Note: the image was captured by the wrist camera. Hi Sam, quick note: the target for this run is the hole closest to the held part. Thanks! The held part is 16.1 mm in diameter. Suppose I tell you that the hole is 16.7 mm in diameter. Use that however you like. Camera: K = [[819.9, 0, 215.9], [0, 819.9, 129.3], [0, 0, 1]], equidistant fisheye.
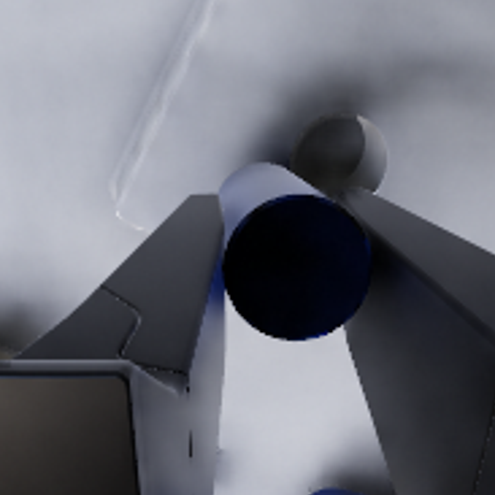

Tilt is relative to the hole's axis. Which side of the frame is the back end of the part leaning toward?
Left
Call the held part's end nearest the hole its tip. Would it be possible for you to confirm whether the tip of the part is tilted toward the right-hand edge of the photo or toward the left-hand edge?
It is tilted toward the right-hand edge.
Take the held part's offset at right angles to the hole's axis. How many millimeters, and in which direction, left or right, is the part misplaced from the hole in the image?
13.4 mm, left
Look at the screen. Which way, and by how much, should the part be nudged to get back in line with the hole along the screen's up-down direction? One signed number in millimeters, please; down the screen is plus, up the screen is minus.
-7.3 mm
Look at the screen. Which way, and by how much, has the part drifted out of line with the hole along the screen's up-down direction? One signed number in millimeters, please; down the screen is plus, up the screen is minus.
+7.3 mm
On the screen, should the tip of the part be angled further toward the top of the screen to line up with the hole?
Yes
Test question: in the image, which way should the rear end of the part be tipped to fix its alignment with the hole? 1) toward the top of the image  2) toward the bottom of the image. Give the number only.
2
